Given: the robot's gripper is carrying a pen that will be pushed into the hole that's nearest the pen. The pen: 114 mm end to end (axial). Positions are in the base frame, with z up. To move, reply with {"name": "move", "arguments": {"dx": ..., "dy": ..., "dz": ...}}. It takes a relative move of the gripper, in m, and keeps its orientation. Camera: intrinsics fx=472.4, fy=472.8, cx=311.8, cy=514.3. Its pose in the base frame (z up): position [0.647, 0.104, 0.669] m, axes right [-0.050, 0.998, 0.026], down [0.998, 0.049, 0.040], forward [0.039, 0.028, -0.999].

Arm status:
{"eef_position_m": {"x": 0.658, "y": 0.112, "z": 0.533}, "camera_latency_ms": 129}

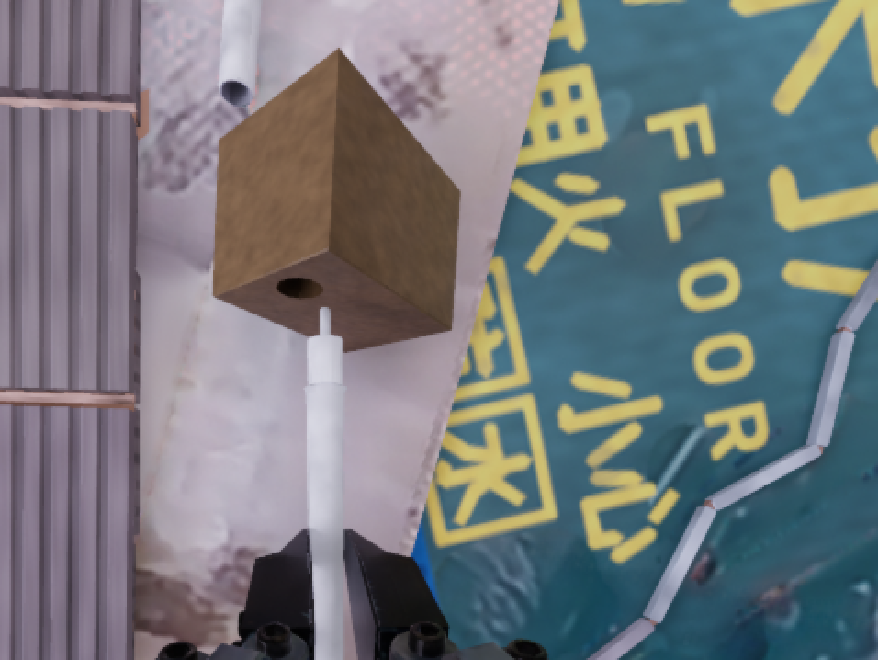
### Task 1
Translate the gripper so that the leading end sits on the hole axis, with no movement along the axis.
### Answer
{"name": "move", "arguments": {"dx": 0.000, "dy": -0.007, "dz": 0.001}}
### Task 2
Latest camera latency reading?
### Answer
129 ms
